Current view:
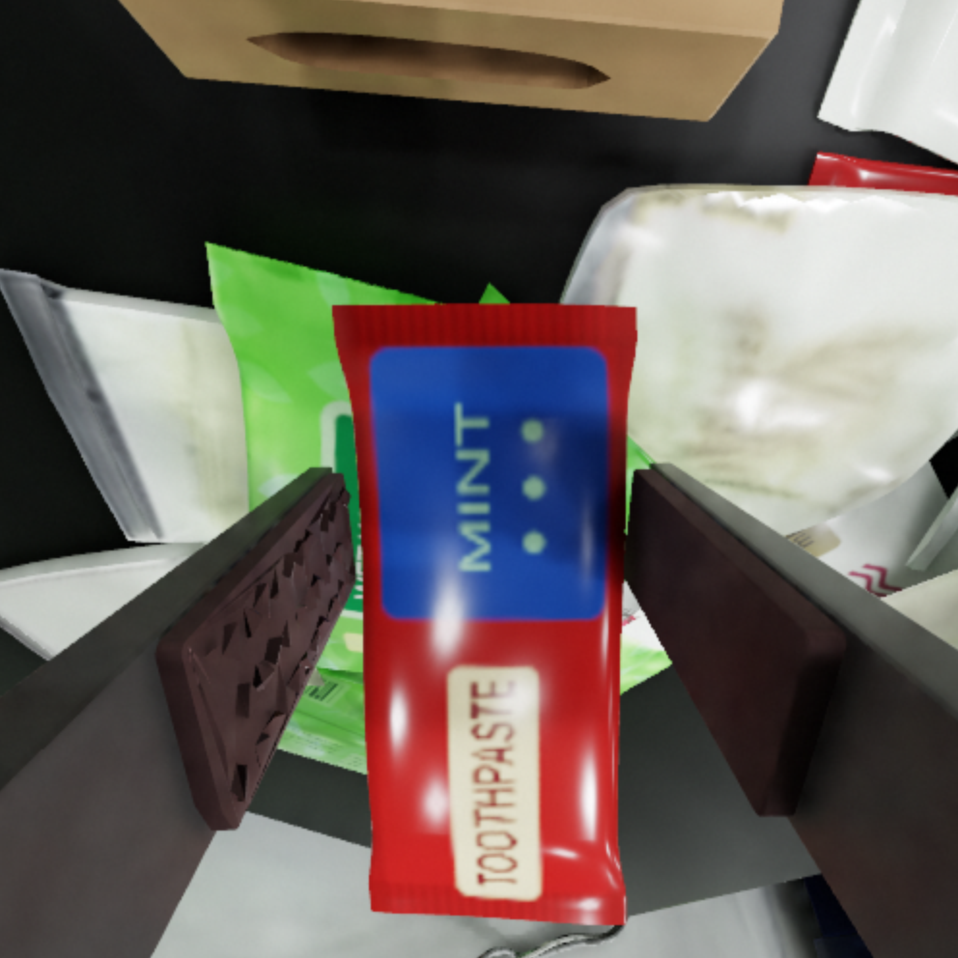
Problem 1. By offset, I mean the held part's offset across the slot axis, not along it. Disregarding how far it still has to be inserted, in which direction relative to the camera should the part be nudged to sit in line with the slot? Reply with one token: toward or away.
away

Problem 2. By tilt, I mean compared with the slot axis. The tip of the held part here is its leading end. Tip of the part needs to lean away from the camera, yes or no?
No

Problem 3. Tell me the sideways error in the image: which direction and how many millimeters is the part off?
Right, 9 mm

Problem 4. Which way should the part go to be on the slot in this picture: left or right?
left

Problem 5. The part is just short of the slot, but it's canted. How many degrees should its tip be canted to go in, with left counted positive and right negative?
-4°

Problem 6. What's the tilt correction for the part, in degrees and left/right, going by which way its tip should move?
4° right
